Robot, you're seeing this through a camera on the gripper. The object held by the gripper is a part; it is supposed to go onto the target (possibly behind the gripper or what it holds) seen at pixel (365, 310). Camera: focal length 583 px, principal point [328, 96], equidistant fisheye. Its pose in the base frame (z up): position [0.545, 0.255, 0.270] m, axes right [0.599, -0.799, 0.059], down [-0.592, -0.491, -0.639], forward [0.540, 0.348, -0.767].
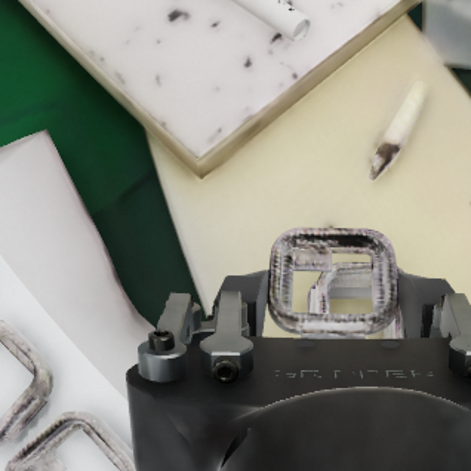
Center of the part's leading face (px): [332, 286]
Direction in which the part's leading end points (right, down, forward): [-0.04, 0.71, 0.70]
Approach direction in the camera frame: [-0.06, 0.64, 0.77]
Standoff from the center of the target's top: 26.6 mm
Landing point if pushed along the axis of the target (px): [328, 307]
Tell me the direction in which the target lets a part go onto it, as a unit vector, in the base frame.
[0.00, 0.00, -1.00]
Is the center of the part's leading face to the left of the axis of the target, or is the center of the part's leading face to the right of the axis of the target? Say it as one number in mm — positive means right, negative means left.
-15.7
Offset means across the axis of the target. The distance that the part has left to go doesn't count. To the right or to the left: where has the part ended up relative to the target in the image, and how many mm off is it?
To the left, 15.7 mm
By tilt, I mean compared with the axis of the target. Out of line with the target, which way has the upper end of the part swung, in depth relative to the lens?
Away from the lens
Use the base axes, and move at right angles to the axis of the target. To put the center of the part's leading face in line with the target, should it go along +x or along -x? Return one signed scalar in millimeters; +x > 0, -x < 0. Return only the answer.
8.8
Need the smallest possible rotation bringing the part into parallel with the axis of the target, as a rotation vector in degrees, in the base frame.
[4, -4, 0]
